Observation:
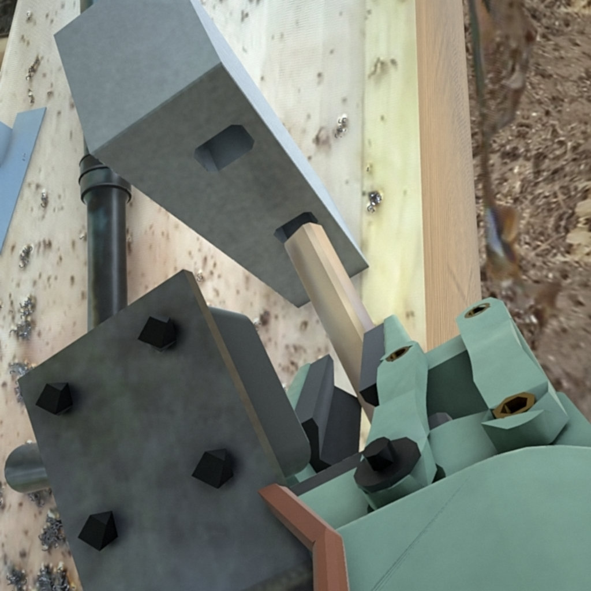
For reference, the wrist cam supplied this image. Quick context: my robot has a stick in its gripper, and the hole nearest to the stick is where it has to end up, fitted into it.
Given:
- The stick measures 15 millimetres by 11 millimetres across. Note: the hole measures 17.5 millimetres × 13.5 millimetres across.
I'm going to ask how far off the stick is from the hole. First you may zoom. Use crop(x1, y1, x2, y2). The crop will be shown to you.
crop(190, 170, 400, 380)
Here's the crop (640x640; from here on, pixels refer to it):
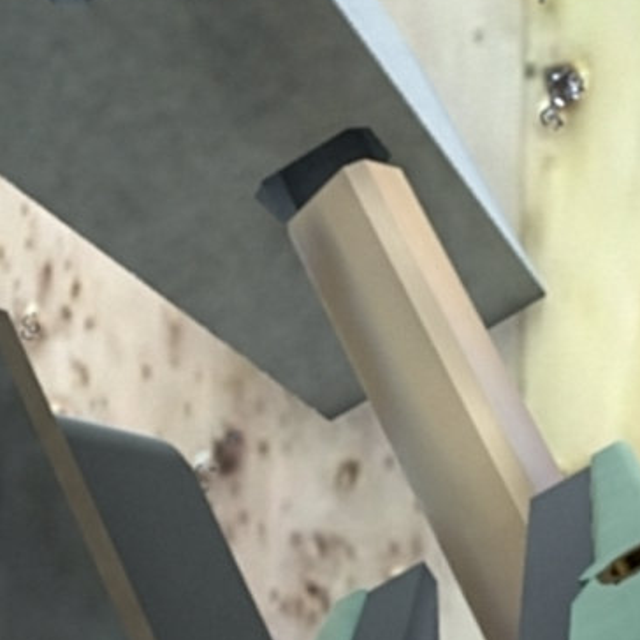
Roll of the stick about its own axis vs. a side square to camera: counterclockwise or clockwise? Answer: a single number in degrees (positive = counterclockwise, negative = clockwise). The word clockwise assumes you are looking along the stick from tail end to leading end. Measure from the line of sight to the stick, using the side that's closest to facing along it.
+32
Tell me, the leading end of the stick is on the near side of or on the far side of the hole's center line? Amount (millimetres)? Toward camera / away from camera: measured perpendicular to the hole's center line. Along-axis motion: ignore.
near side, 4 mm
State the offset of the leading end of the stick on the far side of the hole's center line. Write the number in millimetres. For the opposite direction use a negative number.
-4
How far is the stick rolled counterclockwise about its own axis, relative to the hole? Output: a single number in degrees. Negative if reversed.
+23
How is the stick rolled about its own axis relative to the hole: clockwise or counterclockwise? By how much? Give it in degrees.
counterclockwise, 23°
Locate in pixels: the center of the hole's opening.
[323, 175]
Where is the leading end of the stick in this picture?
[344, 202]
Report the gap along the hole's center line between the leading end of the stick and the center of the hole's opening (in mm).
7 mm
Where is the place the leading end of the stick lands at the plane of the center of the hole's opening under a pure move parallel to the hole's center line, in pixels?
[322, 159]
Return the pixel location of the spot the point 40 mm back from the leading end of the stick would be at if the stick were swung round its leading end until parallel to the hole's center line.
[476, 466]
